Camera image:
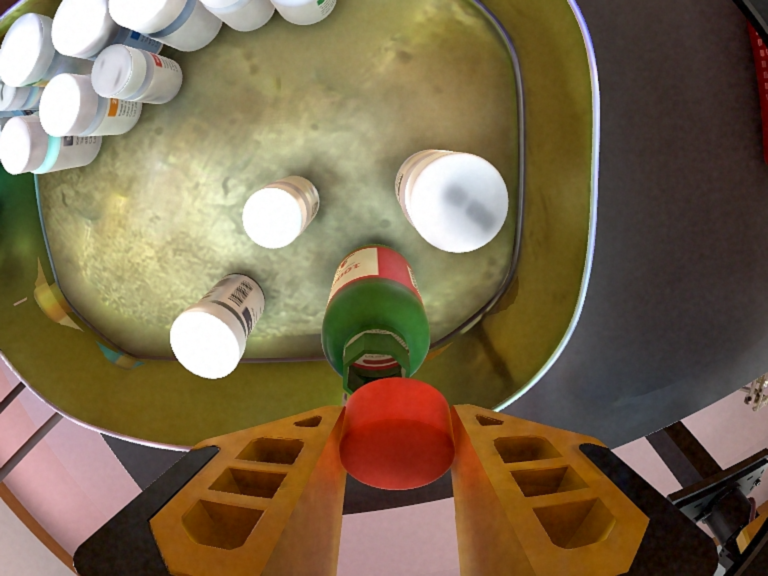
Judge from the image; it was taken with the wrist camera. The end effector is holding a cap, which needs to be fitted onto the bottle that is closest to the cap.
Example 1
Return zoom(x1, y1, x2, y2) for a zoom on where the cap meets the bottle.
zoom(320, 250, 530, 460)
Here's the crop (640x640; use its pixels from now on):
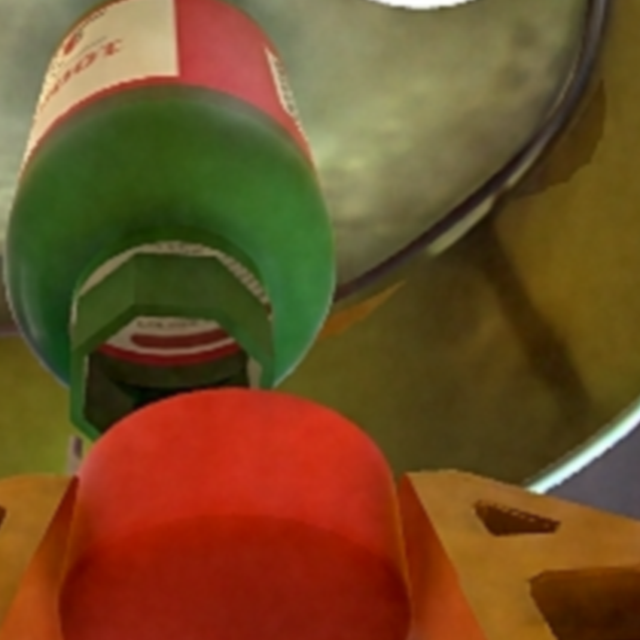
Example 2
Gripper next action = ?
Swing the cap's rear end 4° to the right and 5° nearer to the camera, pivoting on its leading end. Shift the cap 5 mm to the left and 3 mm further from the camera. Then push it straight on.
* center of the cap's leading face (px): (234,506)
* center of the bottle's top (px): (169,393)
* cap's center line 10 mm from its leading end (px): (234,595)
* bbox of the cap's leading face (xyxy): [75, 384, 395, 607]
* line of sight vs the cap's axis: 45°
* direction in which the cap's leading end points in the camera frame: [0.03, -0.44, 0.90]
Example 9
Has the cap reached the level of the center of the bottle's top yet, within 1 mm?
no
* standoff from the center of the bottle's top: 22 mm
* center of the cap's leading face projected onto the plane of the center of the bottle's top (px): (221,367)
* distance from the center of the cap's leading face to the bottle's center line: 6 mm
